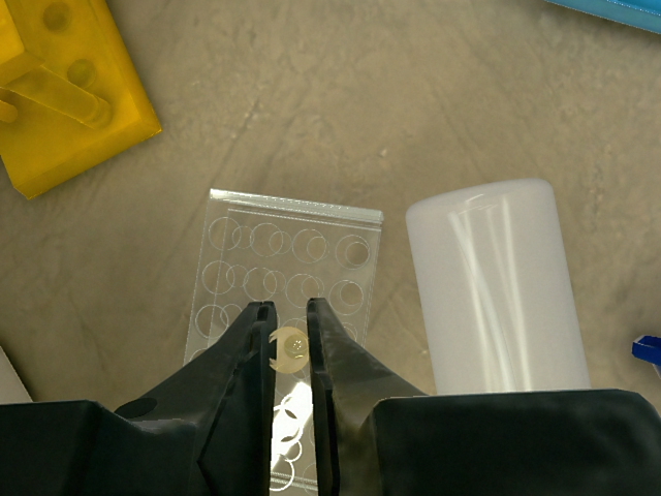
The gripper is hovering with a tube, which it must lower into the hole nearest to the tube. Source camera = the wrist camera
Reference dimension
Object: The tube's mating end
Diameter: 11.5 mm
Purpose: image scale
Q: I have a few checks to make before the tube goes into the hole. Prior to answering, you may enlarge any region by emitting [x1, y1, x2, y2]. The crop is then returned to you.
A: [220, 300, 330, 410]
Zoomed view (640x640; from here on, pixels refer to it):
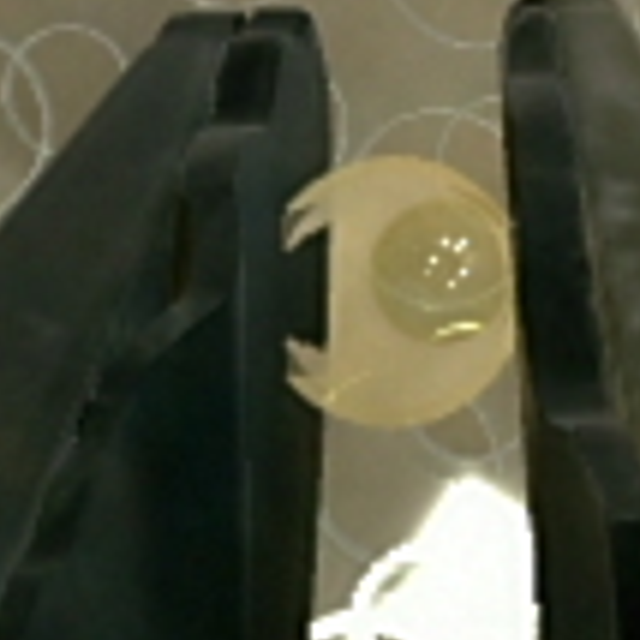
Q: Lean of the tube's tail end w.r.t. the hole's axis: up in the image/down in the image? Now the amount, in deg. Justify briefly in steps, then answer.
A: Leading end at (443,269)
50 mm back along its center line: (414,281)
If it were straight, that would be at (264,417)
The difference has a component of 135.1 px up in the image
At about 18.92 px/mm, that's 135.1 / 18.92 = 7.1 mm
Its tail end leans asin(7.1 / 50) = 8° that way, so its leading end points down in the image
Answer: up, 8 deg
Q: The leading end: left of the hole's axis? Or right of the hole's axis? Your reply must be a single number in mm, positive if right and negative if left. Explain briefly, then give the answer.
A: Leading end at (443,269), hole at (439,209)
Gap along the axis ≈ 2.5 mm
Pushed straight in, it lands at (450,264)
Its miss has a component of 11.1 px right
Scale that way ≈ 13.9 px/mm
Offset = 11.1 / 13.9 = 0.8 mm
Answer: 0.8
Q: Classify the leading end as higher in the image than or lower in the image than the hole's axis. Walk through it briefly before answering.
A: Leading end at (443,269), hole at (439,209)
Gap along the axis ≈ 2.5 mm
Pushed straight in, it lands at (450,264)
Its miss has a component of 54.6 px down in the image
Scale that way ≈ 14.21 px/mm
Offset = 54.6 / 14.21 = 3.8 mm
Answer: lower
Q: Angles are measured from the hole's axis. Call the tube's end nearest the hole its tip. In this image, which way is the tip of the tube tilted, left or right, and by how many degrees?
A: Left, 9 degrees
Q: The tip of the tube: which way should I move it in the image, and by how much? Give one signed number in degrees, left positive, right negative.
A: -9°
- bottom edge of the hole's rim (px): (438,306)
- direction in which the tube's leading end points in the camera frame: [-0.03, 0.18, 0.98]
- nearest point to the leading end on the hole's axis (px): (432,214)
